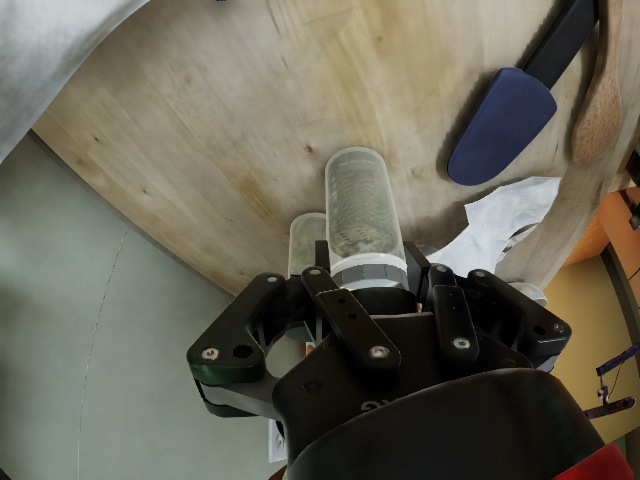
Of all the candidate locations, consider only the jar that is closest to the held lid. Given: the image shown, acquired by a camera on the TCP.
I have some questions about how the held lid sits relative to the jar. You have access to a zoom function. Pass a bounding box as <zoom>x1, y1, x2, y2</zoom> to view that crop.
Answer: <zoom>300, 200, 440, 340</zoom>
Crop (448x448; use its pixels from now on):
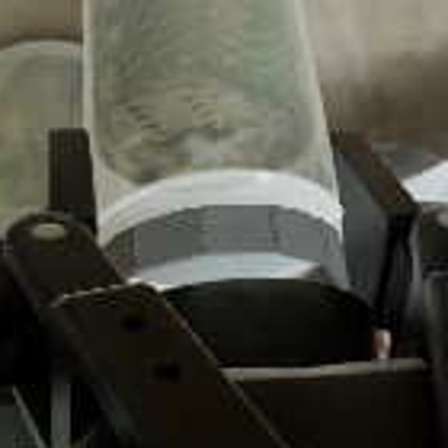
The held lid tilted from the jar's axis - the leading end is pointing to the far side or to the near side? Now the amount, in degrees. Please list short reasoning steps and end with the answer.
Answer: If it were straight, the held lid would be seen about 70° from end-on
It's seen about 68° from end-on
Its tail end leans 70 - 68 = 2° to the near side, so its leading end points to the far side
Final answer: far side, 2 deg
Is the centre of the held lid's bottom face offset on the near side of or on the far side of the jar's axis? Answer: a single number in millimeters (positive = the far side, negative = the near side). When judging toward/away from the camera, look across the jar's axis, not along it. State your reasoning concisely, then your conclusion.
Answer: Leading end at [224, 343], jar at [221, 307]
Gap along the axis ≈ 8.2 mm
Pushed straight on, it lands at [219, 299]
Its miss has a component of 8.3 px to the near side
Scale that way ≈ 2.26 px/mm
Offset = 8.3 / 2.26 = 3.7 mm
Final answer: -3.7
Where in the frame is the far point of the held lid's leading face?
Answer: [229, 391]
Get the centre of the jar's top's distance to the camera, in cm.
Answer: 16.2 cm
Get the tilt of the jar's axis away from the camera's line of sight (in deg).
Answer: 67 deg
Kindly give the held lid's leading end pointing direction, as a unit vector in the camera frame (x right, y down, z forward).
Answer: [-0.01, -0.81, 0.58]
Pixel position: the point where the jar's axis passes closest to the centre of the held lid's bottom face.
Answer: [226, 351]
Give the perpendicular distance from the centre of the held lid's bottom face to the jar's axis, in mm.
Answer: 3.7 mm
